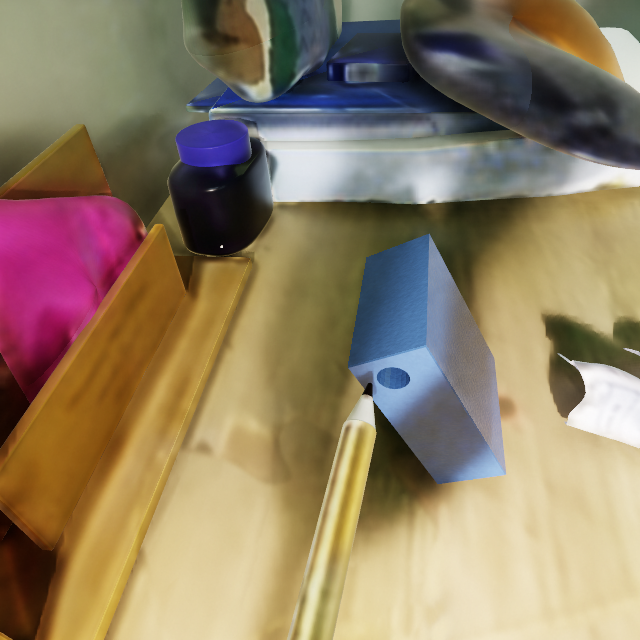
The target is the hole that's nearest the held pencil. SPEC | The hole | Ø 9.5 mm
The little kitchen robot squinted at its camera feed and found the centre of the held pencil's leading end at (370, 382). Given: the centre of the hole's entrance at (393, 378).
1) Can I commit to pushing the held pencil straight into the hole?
No. Tilt the held pencil's back end 5 degrees right and 5 degrees closer to the camera, pivoting on its leading end. Move the held pencil 6 mm right and 5 mm farther from the camera. Then push it straight in.
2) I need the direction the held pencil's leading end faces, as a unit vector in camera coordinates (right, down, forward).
[0.25, -0.73, 0.64]
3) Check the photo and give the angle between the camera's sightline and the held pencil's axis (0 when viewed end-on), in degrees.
55
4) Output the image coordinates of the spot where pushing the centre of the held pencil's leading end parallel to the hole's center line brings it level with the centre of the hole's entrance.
(372, 364)
